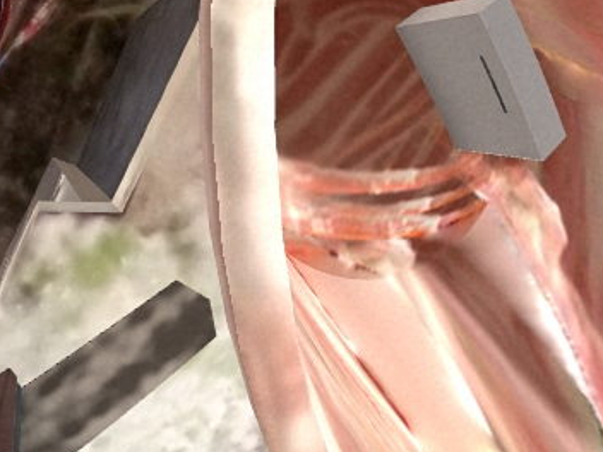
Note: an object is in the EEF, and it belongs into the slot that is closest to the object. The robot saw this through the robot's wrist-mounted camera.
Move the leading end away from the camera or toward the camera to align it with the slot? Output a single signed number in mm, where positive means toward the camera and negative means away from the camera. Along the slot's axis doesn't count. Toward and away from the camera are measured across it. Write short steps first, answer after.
Leading end at (209, 298), slot at (494, 84)
Gap along the axis ≈ 137.0 mm
Pushed straight in, it lands at (486, 71)
Its miss has a component of 2.7 px toward the camera
Scale that way ≈ 1.51 px/mm
Offset = 2.7 / 1.51 = 1.8 mm
=> -1.8
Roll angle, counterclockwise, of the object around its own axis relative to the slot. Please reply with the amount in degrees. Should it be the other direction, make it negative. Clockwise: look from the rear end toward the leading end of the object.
1
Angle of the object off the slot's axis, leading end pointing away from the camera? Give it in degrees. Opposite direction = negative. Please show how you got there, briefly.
If it were straight, the object would be seen about 86° from end-on
It's seen about 81° from end-on
Its rear end leans 86 - 81 = 5° toward the camera, so its leading end points away from the camera
=> 5
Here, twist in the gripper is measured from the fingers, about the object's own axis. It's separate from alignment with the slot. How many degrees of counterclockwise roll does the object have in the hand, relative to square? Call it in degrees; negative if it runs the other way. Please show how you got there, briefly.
Across its leading end, its midline runs from (203, 290) to (214, 307)
Square in the fingers, that would run from (203, 290) to (214, 307)
So it's rolled about 0°
=> 0
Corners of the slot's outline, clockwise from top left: (478, 55), (482, 55), (508, 113), (504, 113)
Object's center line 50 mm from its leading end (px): (85, 394)
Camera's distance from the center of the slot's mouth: 24.6 cm
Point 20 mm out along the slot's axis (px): (463, 112)
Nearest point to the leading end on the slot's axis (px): (219, 313)
